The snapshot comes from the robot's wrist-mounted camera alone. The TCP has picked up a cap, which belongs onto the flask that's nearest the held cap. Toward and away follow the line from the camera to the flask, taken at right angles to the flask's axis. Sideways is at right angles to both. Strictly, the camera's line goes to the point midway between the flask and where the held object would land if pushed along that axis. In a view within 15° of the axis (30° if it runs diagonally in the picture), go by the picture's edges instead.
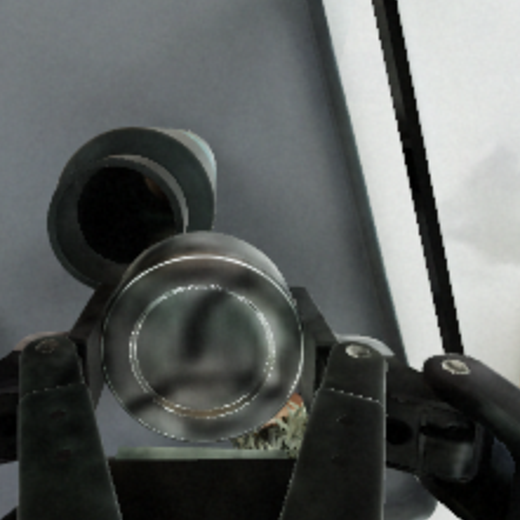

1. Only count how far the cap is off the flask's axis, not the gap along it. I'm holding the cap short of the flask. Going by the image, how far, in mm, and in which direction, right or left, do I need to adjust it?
38.7 mm, left

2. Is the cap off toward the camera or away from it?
away
